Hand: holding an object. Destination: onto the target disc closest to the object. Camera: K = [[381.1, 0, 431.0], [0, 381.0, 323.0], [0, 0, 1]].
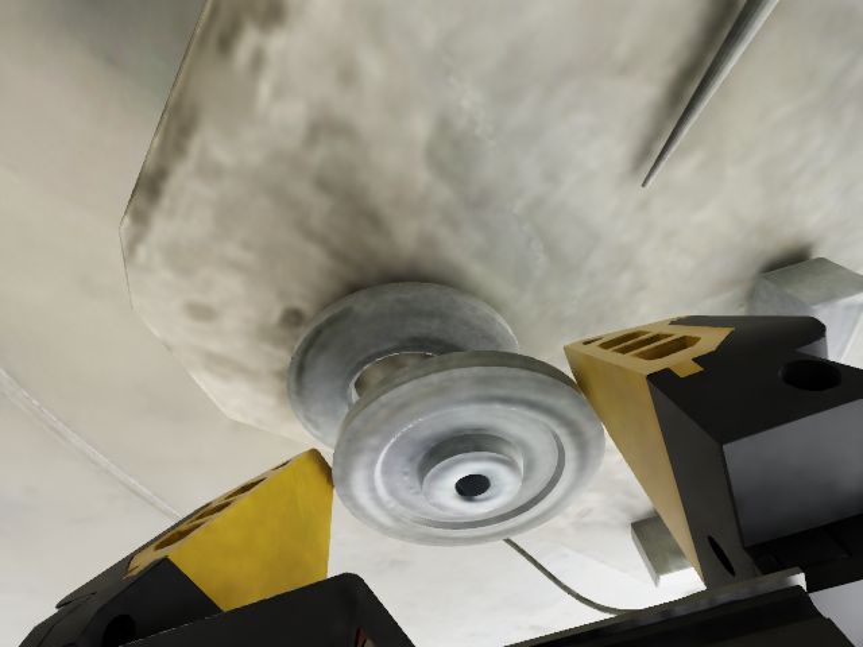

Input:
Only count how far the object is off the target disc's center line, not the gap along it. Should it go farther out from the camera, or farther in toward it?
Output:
Farther in toward the camera, 7.3 mm.
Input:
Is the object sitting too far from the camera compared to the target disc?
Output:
Yes
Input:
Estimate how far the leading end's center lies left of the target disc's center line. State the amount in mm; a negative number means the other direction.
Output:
-19.5
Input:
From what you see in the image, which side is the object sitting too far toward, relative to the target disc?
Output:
The right
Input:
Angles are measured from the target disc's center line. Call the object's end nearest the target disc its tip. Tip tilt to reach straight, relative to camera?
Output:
4° toward the camera.
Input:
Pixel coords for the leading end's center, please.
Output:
[466, 455]
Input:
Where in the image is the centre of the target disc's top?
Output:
[410, 399]
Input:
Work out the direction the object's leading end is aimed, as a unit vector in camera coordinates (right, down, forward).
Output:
[-0.07, -0.53, 0.85]
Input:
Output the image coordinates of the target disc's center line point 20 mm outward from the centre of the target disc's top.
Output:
[412, 439]
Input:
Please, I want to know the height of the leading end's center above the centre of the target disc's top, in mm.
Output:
24.9 mm
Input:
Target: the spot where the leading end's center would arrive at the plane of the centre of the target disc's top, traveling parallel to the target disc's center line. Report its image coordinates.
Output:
[457, 405]
